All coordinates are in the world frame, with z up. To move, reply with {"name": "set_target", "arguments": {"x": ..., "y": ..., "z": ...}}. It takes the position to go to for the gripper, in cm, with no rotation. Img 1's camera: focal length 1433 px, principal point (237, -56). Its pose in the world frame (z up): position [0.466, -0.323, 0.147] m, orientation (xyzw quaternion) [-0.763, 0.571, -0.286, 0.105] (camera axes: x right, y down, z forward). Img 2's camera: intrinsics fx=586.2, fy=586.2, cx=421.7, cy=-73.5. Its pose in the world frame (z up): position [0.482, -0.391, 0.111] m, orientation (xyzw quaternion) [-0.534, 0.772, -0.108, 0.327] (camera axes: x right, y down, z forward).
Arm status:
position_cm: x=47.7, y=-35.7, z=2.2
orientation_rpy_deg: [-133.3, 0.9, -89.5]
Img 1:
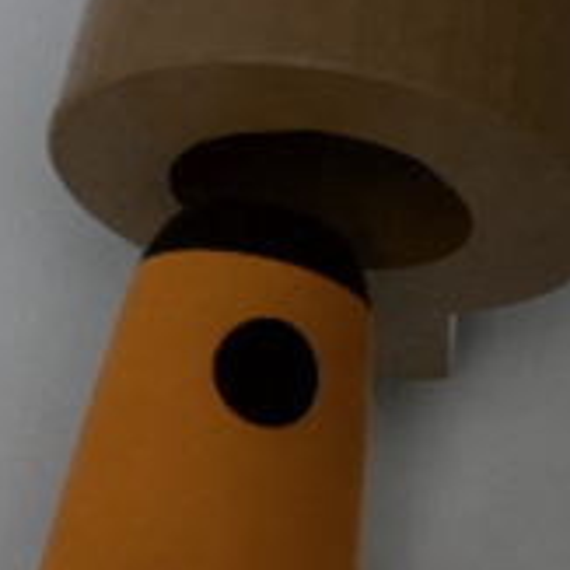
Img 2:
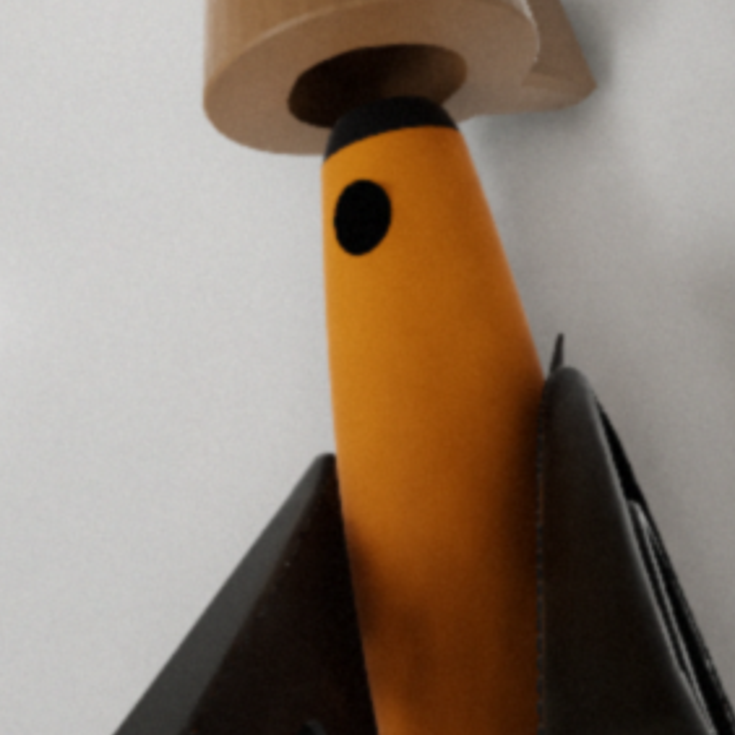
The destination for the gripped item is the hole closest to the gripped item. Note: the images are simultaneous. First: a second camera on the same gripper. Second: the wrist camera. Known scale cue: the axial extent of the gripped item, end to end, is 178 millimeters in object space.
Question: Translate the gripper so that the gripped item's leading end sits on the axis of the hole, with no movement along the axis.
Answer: {"name": "set_target", "arguments": {"x": 47.7, "y": -36.0, "z": 2.9}}
